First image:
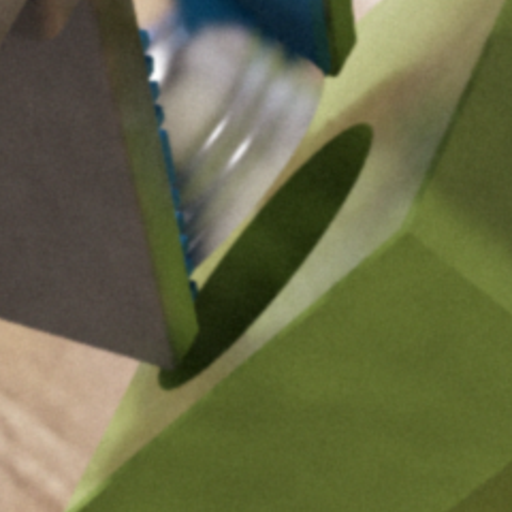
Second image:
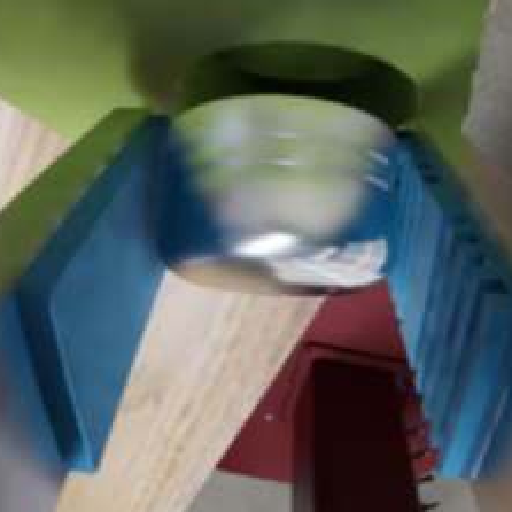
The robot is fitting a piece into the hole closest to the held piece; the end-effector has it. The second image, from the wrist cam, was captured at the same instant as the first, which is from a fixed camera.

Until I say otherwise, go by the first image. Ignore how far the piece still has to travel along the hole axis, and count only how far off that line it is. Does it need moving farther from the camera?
Yes.

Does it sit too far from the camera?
No.

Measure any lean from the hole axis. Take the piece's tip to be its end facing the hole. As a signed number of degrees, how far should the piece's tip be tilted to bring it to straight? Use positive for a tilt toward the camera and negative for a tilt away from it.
+3°

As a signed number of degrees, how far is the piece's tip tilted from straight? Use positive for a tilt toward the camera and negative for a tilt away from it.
-3°

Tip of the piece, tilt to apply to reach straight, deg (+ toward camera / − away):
3°

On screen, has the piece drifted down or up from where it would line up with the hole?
Up

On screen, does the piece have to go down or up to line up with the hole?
Down
